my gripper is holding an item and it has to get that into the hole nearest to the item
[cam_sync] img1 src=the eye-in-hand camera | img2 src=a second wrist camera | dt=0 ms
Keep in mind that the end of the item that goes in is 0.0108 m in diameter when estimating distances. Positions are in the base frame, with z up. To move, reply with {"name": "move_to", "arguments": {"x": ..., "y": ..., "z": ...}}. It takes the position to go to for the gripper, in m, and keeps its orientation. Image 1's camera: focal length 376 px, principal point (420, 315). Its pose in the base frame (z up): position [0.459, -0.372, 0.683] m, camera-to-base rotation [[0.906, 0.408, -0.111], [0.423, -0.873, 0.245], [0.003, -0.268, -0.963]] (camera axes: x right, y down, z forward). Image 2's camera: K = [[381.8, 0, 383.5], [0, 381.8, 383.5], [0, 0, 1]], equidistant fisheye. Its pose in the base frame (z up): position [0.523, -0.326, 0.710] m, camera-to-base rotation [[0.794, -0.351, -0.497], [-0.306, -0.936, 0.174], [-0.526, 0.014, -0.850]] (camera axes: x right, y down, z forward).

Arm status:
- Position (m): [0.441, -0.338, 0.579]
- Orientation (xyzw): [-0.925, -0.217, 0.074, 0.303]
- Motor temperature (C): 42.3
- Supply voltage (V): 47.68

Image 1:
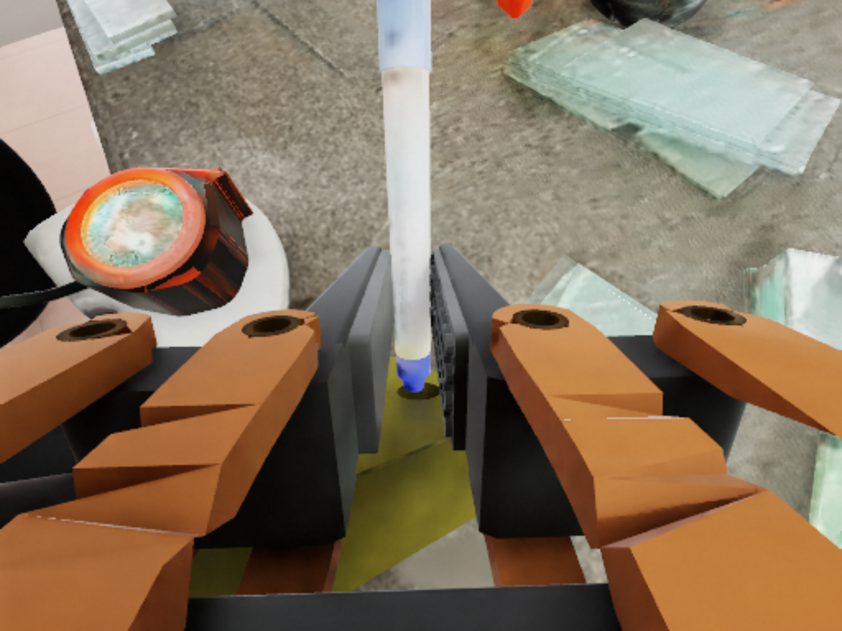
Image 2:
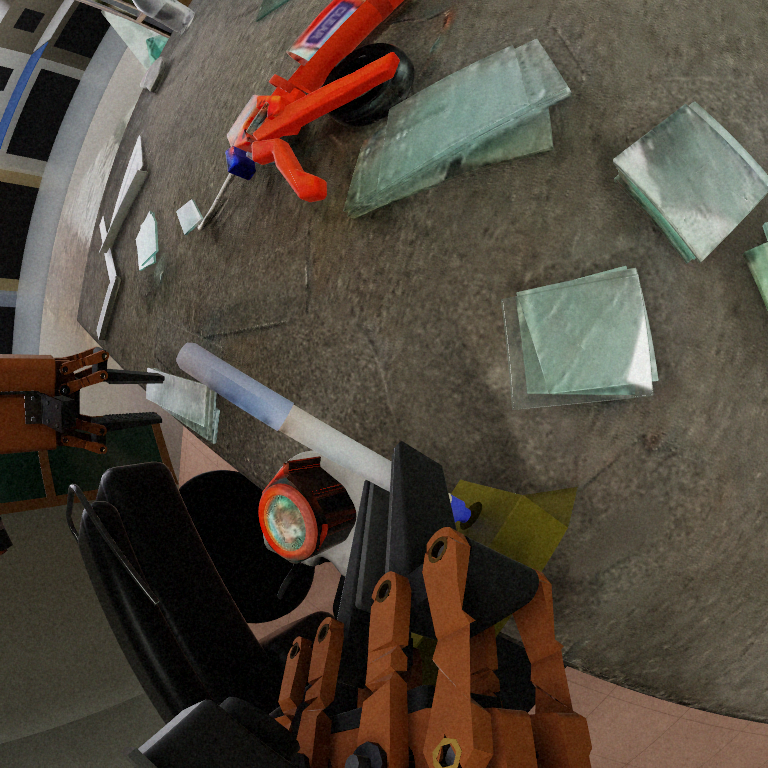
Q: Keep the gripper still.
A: {"name": "move_to", "arguments": {"x": 0.441, "y": -0.338, "z": 0.579}}
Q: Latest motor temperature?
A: 42.3 C
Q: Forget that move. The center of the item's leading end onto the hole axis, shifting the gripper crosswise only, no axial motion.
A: {"name": "move_to", "arguments": {"x": 0.442, "y": -0.337, "z": 0.579}}
